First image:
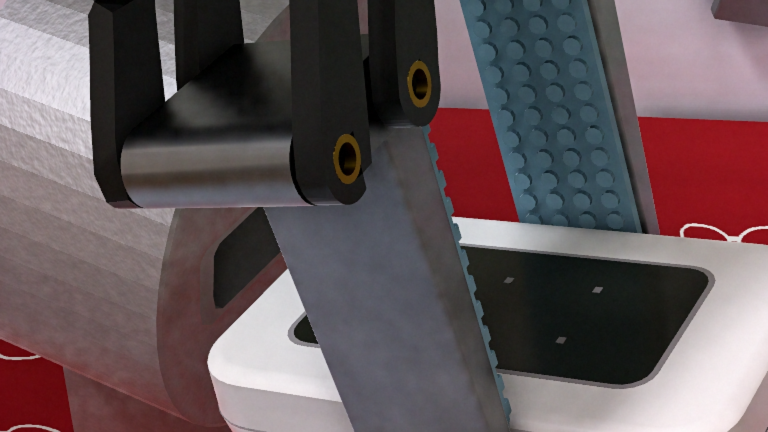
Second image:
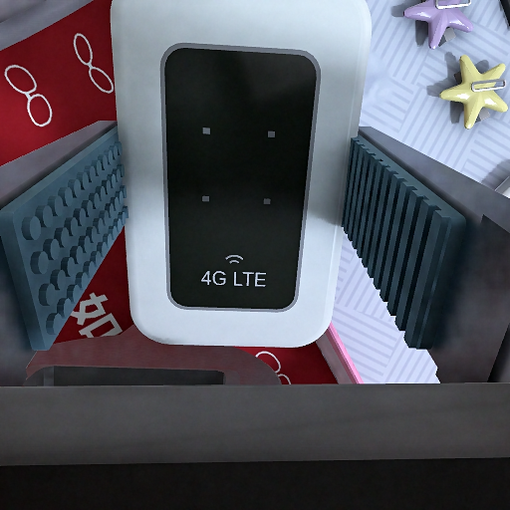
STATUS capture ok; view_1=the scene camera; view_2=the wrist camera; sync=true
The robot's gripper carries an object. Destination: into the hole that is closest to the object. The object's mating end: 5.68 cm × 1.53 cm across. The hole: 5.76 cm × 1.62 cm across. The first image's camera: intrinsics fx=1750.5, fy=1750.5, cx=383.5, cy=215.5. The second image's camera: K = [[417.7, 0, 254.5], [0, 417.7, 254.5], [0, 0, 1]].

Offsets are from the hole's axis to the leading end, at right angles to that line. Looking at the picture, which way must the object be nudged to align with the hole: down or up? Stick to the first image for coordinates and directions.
Up

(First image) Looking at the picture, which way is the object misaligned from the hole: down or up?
Down

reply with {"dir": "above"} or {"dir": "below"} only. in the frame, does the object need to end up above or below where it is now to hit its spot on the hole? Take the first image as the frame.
{"dir": "above"}

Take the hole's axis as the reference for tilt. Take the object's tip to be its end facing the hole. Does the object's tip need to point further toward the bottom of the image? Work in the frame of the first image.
No

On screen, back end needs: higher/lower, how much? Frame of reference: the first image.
Lower, 13°

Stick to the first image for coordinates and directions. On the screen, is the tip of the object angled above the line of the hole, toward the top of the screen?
No

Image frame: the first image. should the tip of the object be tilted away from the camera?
no

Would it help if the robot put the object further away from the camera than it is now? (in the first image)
Yes

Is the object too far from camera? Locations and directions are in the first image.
No
